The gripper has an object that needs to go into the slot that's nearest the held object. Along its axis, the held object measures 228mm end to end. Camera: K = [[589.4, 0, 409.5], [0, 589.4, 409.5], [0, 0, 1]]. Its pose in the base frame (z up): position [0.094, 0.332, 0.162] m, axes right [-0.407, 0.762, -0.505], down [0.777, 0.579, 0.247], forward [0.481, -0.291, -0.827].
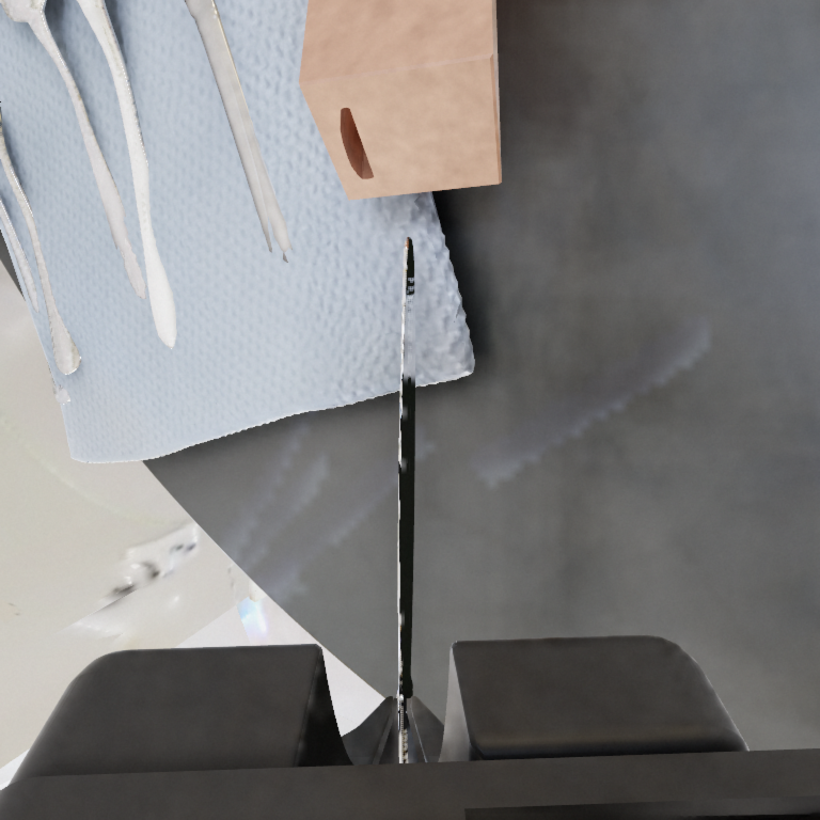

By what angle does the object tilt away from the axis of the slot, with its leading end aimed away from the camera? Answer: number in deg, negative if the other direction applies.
-31
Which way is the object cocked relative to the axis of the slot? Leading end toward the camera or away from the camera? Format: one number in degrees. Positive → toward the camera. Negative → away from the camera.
+31
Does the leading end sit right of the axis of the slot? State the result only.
Yes
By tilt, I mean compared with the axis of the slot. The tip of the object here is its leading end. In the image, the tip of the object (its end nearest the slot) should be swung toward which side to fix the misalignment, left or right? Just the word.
right
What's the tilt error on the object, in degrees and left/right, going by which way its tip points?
3° left
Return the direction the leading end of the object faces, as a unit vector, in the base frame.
[-0.87, -0.49, -0.08]
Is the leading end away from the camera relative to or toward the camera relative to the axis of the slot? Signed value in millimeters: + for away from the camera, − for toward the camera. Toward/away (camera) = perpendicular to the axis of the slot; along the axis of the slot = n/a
+17.4
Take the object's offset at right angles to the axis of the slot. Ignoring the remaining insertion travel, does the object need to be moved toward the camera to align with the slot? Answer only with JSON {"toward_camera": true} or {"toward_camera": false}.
{"toward_camera": true}
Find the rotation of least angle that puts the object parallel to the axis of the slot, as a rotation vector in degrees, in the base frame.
[12, -24, 15]
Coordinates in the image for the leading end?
(408, 236)
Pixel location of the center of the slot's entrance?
(353, 146)
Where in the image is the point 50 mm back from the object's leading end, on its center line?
(404, 454)
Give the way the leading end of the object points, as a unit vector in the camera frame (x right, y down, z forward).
[0.02, -0.98, -0.21]
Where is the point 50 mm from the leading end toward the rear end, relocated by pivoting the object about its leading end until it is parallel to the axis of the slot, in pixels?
(401, 455)
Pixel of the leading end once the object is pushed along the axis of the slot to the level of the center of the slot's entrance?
(409, 208)
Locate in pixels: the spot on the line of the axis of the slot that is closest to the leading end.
(351, 177)
